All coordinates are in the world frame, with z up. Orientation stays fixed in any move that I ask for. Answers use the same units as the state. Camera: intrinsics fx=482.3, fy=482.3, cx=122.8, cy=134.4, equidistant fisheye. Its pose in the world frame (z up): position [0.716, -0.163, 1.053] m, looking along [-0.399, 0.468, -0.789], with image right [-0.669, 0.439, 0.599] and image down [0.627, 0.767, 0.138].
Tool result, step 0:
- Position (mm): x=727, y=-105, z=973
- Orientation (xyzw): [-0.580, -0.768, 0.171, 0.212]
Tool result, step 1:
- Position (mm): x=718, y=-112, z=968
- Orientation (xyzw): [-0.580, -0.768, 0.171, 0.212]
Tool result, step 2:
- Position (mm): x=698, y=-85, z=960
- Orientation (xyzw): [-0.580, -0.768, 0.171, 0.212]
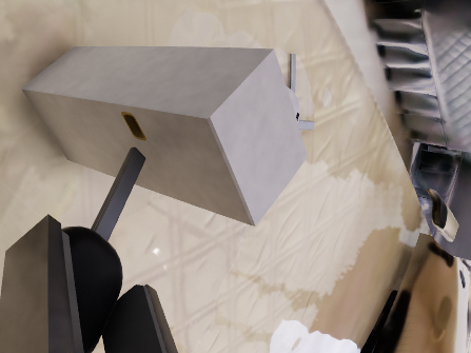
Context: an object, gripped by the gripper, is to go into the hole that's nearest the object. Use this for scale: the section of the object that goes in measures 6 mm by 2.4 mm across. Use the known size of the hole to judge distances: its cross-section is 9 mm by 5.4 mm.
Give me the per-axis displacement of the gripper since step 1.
x=-20, y=27, z=-8

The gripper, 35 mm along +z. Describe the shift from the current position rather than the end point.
x=0, y=0, z=35

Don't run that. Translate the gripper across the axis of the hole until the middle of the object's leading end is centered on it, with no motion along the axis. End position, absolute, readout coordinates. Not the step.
x=698, y=-90, z=956

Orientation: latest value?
[-0.580, -0.768, 0.171, 0.212]
